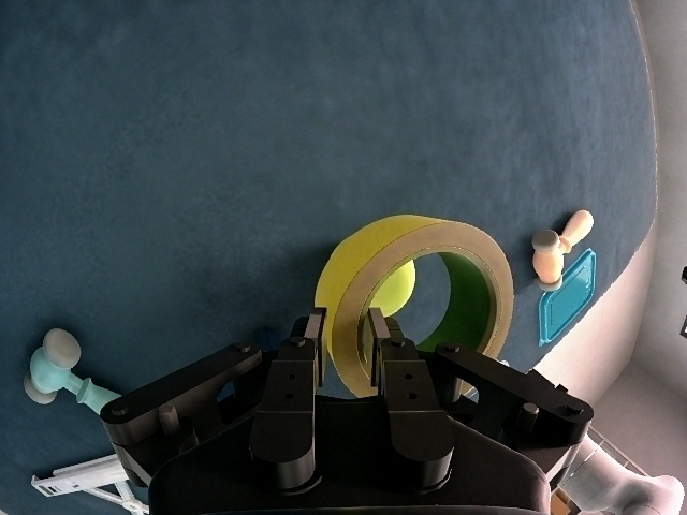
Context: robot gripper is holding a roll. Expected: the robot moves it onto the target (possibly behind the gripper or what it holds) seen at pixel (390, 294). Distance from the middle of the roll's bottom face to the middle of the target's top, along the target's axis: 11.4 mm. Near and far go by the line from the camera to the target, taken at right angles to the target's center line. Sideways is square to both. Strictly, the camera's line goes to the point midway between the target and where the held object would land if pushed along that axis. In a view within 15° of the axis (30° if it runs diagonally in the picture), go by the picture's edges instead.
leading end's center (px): (398, 297)
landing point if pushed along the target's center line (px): (390, 290)
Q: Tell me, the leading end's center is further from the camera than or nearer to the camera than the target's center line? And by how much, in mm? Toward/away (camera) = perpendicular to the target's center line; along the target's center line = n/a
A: nearer, 3 mm
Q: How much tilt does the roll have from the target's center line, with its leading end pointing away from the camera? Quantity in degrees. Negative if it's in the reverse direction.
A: 12
